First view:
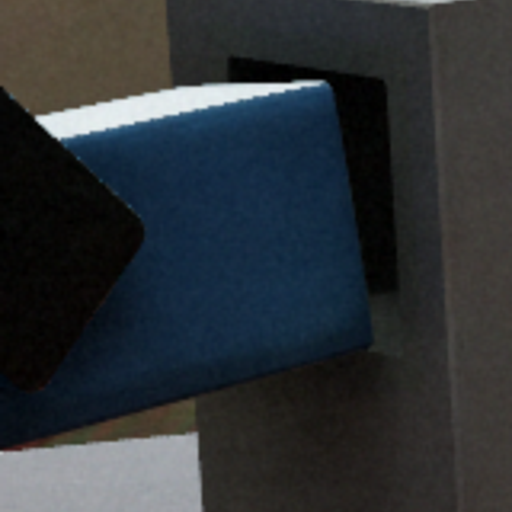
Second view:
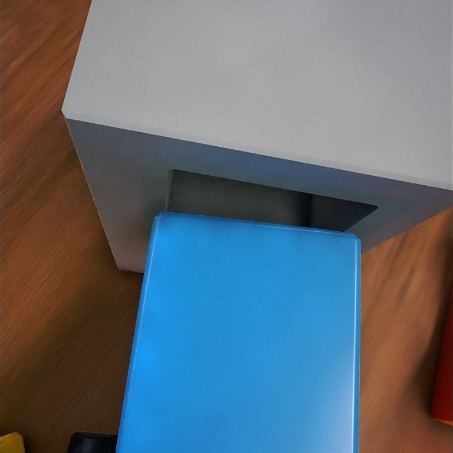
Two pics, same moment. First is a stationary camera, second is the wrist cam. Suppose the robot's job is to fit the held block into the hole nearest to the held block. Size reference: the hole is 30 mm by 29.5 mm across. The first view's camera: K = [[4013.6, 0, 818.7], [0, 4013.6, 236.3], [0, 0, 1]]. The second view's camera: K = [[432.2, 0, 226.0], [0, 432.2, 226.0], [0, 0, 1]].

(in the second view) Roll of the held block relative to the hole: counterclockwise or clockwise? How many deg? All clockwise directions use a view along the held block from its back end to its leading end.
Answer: Counterclockwise, 6°
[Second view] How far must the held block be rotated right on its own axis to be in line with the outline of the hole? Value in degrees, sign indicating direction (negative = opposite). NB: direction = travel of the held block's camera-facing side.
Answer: 6
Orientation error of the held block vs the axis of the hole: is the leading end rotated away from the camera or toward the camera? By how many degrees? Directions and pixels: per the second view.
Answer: Toward, 3°
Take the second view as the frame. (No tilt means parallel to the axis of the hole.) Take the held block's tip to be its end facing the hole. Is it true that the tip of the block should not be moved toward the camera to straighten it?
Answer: Yes
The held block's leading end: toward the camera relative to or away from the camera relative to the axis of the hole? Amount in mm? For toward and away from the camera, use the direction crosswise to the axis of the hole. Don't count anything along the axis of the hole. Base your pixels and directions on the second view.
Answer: Away, 0.4 mm
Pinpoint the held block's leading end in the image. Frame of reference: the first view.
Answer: (282, 213)
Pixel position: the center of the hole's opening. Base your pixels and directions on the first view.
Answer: (313, 204)
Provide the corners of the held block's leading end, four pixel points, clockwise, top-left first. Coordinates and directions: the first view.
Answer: (186, 85), (337, 79), (381, 347), (230, 341)
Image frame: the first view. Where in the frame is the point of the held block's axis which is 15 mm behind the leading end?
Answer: (166, 242)
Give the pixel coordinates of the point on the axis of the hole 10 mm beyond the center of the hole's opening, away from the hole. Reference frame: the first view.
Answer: (236, 218)
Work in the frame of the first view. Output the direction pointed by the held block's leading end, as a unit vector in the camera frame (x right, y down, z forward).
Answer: [0.72, -0.20, 0.66]
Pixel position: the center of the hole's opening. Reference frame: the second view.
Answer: (253, 222)
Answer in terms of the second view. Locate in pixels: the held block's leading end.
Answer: (248, 244)
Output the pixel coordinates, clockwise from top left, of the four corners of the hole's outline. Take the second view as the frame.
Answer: (168, 168), (381, 206), (307, 256), (162, 233)
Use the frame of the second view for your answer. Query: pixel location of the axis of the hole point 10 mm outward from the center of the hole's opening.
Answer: (247, 280)
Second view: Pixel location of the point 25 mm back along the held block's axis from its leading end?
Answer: (233, 407)
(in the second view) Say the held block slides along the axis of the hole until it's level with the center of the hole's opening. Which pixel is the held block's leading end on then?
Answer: (250, 222)
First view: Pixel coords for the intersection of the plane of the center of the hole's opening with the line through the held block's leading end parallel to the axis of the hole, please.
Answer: (312, 208)
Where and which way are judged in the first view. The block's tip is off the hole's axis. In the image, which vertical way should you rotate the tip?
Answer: Down
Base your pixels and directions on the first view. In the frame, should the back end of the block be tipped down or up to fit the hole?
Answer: up
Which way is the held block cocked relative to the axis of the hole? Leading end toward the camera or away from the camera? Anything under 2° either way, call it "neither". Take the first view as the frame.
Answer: neither
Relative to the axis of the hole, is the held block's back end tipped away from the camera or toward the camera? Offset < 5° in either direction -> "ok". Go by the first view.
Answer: ok
